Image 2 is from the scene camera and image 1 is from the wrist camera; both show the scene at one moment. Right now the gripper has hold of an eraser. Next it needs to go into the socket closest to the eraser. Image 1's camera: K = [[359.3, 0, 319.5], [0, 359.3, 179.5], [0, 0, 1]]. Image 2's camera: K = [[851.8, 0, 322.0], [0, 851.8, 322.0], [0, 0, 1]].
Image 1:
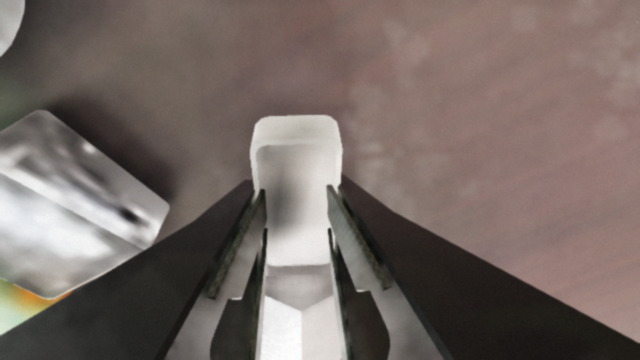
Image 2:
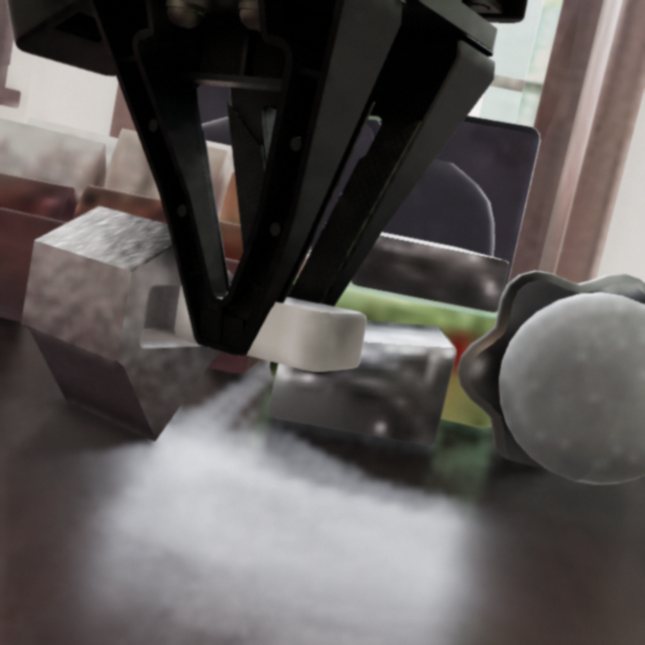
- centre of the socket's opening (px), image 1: (300, 256)
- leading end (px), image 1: (299, 250)
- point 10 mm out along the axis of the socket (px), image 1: (300, 232)
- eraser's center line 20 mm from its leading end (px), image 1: (297, 199)
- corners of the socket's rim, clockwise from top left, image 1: (264, 240), (334, 239), (339, 273), (260, 276)
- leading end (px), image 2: (199, 308)
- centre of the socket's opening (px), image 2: (179, 316)
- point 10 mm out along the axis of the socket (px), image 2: (208, 327)
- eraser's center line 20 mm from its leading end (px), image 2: (264, 323)
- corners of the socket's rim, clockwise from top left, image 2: (149, 284), (216, 287), (205, 345), (138, 348)
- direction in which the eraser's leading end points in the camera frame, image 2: [-0.83, -0.18, 0.53]
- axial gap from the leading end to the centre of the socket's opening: 5.8 mm
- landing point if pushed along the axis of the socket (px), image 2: (182, 302)
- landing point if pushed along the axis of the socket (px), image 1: (299, 264)

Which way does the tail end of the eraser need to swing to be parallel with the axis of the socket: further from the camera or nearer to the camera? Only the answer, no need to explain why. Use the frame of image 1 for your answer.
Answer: further

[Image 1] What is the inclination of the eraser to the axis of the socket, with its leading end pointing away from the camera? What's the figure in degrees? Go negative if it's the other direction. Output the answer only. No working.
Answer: 3.9

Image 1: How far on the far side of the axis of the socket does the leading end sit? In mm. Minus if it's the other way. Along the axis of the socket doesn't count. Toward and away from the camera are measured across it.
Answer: -3.6

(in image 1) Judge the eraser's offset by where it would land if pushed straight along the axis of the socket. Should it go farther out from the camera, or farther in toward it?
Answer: Farther out from the camera, 3.6 mm.

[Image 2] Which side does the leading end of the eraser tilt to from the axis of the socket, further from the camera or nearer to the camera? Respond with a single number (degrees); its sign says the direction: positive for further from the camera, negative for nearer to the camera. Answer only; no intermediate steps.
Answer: -0.5

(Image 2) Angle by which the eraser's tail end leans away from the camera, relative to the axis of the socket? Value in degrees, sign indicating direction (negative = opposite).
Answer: 0.5

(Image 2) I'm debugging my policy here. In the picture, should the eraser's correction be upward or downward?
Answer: Downward
